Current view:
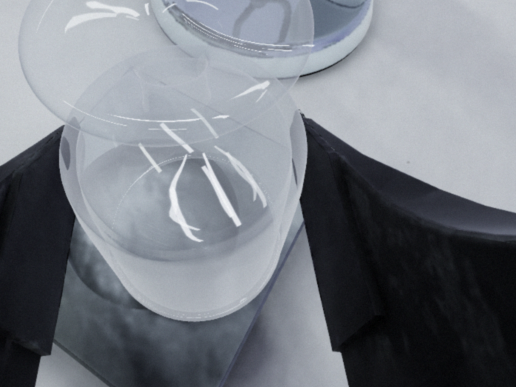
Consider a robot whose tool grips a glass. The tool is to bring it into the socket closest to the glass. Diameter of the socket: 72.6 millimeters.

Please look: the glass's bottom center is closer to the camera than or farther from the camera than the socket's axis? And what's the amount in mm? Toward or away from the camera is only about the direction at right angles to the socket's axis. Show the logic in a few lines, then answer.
Bottom at (194, 228), socket at (151, 214)
Gap along the axis ≈ 4.4 mm
Pushed straight in, it lands at (194, 231)
Its miss has a component of 20.4 px closer to the camera
Scale that way ≈ 2.38 px/mm
Offset = 20.4 / 2.38 = 8.6 mm
=> 8.6 mm closer
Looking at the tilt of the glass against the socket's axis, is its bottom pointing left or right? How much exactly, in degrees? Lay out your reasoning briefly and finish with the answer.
Bottom at (194, 228)
50 mm back along its center line: (186, 168)
If it were straight, that would be at (197, 172)
The difference has a component of 11.1 px left
At about 3.28 px/mm, that's 11.1 / 3.28 = 3.4 mm
Its tail end leans asin(3.4 / 50) = 4° that way, so its bottom points right
=> 4° right
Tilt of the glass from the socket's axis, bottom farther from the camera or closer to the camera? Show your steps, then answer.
If it were straight, the glass would be seen about 19° from end-on
It's seen about 21° from end-on
Its tail end leans 21 - 19 = 2° farther from the camera, so its bottom points closer to the camera
=> closer
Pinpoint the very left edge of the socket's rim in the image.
(62, 221)
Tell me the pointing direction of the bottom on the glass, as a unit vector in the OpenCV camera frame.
[0.05, 0.58, 0.81]
